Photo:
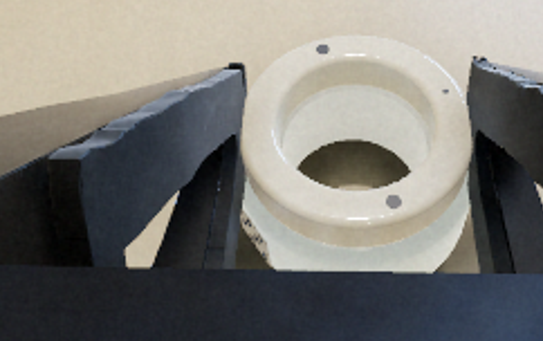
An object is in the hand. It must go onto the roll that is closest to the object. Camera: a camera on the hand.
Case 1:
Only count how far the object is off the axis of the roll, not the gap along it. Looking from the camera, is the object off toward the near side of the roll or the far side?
Near side
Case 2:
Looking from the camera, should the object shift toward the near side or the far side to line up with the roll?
Far side
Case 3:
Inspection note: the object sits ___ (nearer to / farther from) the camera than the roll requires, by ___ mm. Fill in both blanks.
Nearer to, 1.8 mm
